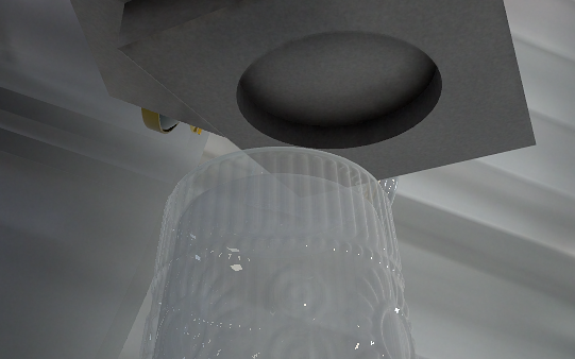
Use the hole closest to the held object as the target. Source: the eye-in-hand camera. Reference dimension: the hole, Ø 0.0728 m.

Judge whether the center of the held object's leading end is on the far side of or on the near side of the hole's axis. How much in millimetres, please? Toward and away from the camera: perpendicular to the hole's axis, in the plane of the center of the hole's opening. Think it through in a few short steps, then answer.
Leading end at [279, 201], hole at [338, 99]
Gap along the axis ≈ 37.8 mm
Pushed straight in, it lands at [278, 105]
Its miss has a component of 4.1 px to the far side
Scale that way ≈ 1.56 px/mm
Offset = 4.1 / 1.56 = 2.6 mm
Final answer: far side, 2.6 mm
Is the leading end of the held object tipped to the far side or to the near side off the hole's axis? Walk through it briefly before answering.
Leading end at [279, 201]
30 mm back along its center line: [279, 289]
If it were straight, that would be at [279, 292]
The difference has a component of 2.7 px to the near side
At about 0.91 px/mm, that's 2.7 / 0.91 = 3.0 mm
Its back end leans asin(3.0 / 30) = 6° that way, so its leading end points to the far side
Final answer: far side
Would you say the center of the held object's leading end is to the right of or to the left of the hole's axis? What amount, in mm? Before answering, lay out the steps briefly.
Leading end at [279, 201], hole at [338, 99]
Gap along the axis ≈ 37.8 mm
Pushed straight in, it lands at [278, 105]
Its miss has a component of 60.4 px left
Scale that way ≈ 2.78 px/mm
Offset = 60.4 / 2.78 = 21.7 mm
Final answer: left, 21.7 mm
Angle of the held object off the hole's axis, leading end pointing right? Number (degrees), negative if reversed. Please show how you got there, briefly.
Leading end at [279, 201]
30 mm back along its center line: [279, 289]
If it were straight, that would be at [279, 292]
The difference has a component of 0.8 px right
At about 3.35 px/mm, that's 0.8 / 3.35 = 0.2 mm
Its back end leans asin(0.2 / 30) = 0° that way
Final answer: 0
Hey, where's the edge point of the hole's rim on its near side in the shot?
[342, 30]
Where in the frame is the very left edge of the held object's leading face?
[177, 205]
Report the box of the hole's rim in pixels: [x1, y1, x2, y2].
[236, 30, 442, 149]
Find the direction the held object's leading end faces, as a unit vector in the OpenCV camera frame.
[-0.04, -0.82, 0.58]
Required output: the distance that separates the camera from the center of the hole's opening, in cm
19.9 cm
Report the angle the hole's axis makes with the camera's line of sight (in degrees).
56°
